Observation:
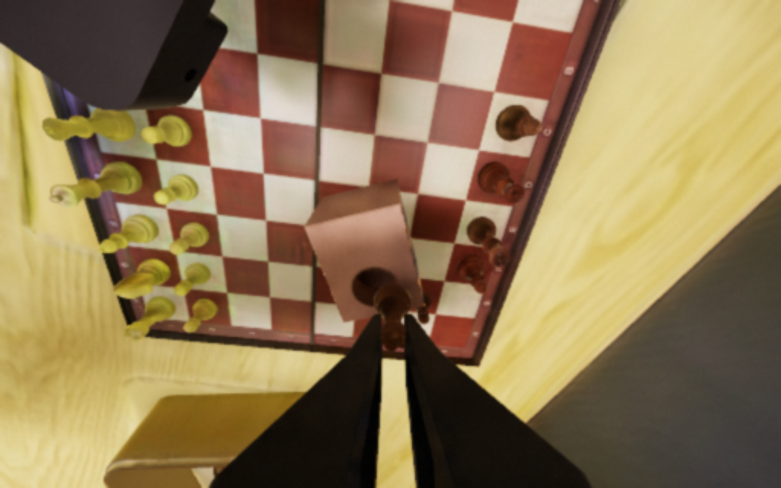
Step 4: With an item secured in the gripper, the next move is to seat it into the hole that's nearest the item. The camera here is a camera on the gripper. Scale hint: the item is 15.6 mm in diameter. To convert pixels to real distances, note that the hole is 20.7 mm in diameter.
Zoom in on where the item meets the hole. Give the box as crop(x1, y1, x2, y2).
crop(330, 220, 490, 380)
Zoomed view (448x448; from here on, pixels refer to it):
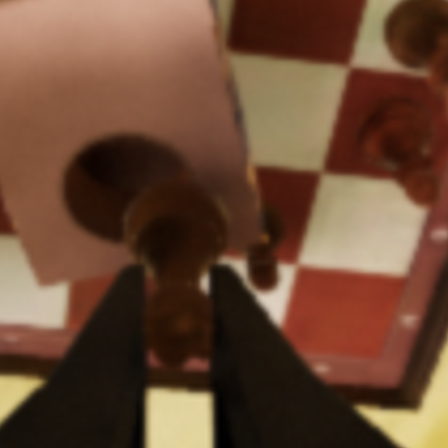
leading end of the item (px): (176, 222)
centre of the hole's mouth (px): (127, 191)
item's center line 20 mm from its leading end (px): (178, 315)
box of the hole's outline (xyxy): [63, 136, 192, 242]
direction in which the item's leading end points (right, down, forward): [-0.01, -0.43, 0.90]
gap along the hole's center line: 8 mm
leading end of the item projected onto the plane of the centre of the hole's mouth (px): (175, 189)

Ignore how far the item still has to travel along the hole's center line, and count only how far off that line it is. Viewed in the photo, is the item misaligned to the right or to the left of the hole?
Right
